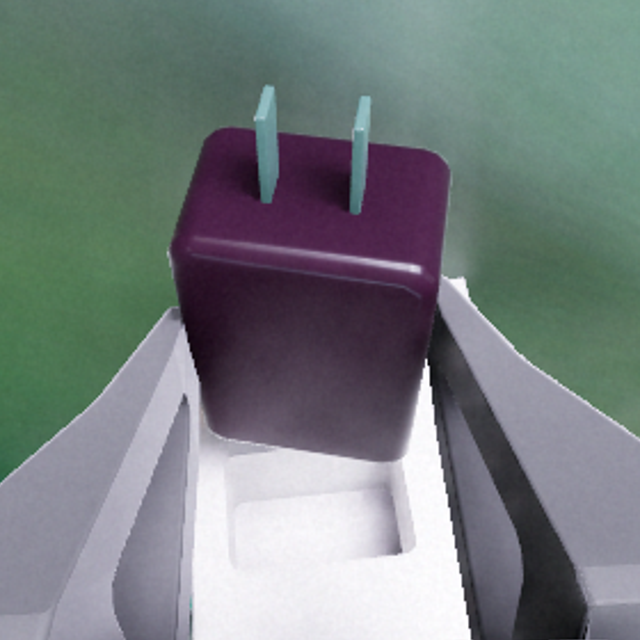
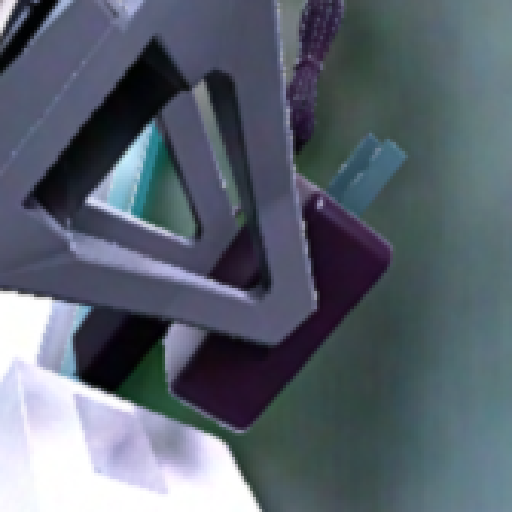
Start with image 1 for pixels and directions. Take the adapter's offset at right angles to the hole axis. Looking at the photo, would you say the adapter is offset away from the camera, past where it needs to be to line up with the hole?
Yes

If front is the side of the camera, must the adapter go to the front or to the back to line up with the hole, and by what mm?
To the front, 10.5 mm.

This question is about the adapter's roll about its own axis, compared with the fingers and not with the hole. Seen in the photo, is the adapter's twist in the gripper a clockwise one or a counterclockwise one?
It's a clockwise twist.

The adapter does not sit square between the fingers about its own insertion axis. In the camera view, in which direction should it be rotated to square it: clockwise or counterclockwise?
Counterclockwise

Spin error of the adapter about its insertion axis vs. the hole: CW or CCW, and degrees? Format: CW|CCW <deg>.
CW 16

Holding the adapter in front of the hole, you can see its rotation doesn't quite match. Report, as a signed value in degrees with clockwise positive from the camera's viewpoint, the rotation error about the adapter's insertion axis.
+16 degrees
